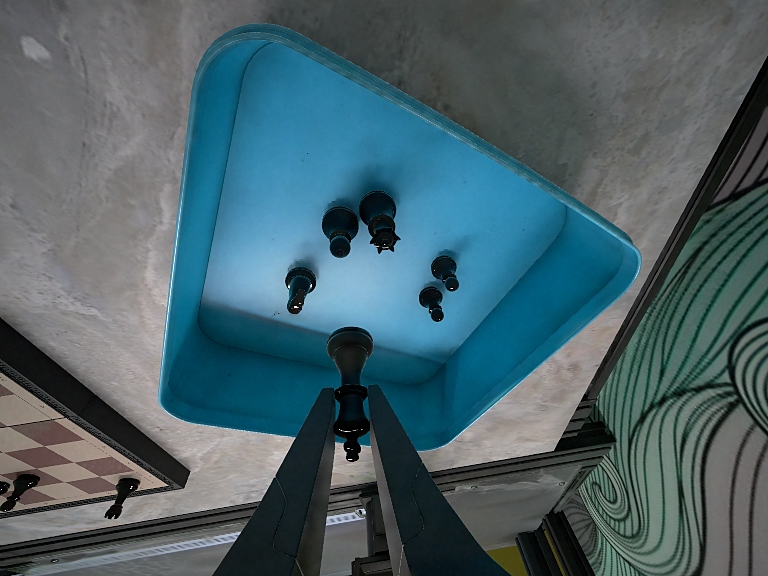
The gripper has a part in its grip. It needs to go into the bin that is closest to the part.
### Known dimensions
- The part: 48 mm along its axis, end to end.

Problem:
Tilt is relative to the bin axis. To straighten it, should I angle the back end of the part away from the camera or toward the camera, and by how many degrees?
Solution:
Toward the camera, 5 degrees

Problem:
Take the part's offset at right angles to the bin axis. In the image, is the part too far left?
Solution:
Yes

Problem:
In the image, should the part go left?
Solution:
No

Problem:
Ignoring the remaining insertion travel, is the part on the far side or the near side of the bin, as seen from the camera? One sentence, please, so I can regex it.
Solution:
It is on the near side.

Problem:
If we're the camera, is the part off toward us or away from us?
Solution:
toward us
